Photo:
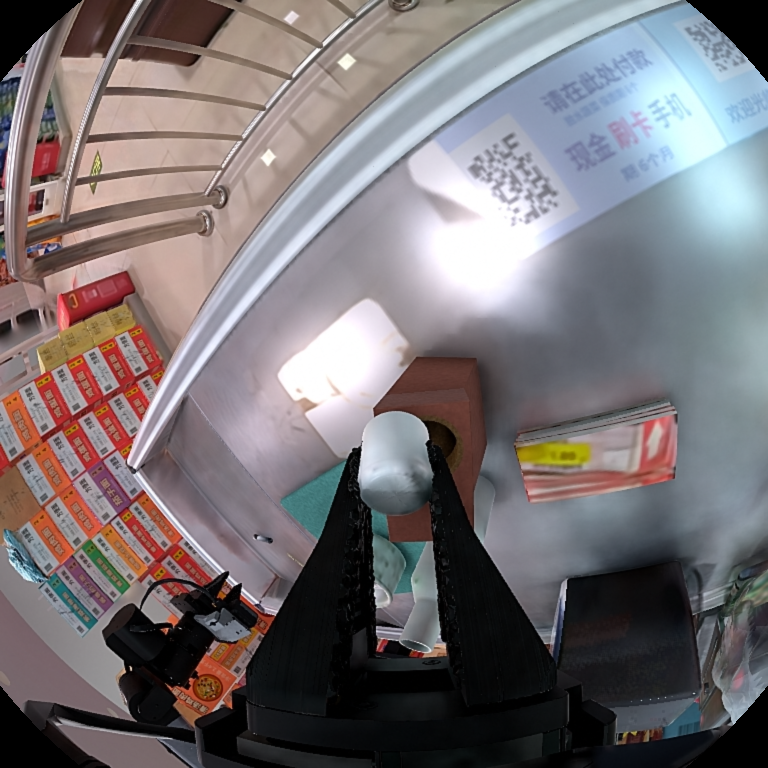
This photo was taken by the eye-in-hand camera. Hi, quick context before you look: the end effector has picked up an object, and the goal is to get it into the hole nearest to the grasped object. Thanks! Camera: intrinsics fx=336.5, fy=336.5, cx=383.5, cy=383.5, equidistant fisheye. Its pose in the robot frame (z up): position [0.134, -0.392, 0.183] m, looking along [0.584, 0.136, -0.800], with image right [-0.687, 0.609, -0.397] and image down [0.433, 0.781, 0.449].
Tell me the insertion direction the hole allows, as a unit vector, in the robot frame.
[0.40, 0.12, -0.91]
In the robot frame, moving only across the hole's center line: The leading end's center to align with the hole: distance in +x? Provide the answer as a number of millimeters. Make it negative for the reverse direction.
-3.1
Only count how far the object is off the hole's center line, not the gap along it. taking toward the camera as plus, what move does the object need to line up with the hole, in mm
-8.0 mm
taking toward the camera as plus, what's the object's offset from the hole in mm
+8.0 mm
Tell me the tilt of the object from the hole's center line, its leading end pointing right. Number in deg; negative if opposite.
-10.8
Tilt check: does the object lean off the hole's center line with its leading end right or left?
left
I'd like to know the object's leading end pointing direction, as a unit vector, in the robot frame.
[0.29, -0.23, -0.93]
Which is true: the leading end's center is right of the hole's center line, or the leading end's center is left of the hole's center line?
left
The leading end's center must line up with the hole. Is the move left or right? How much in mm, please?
12.9 mm right
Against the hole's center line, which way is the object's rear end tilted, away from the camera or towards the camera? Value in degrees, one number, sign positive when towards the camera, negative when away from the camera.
-18.2
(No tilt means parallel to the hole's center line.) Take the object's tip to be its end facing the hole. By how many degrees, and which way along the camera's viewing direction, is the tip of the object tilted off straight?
18.2° toward the camera
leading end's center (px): (395, 438)
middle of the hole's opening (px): (427, 450)
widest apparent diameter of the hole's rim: 61 px
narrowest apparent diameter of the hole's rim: 57 px
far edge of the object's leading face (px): (388, 462)
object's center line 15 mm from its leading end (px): (395, 467)
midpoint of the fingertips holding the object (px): (395, 452)
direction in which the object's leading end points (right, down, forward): [0.03, -0.47, 0.88]
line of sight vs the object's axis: 37.6 degrees
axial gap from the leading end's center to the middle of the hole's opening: 18.3 mm
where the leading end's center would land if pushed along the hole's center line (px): (401, 425)
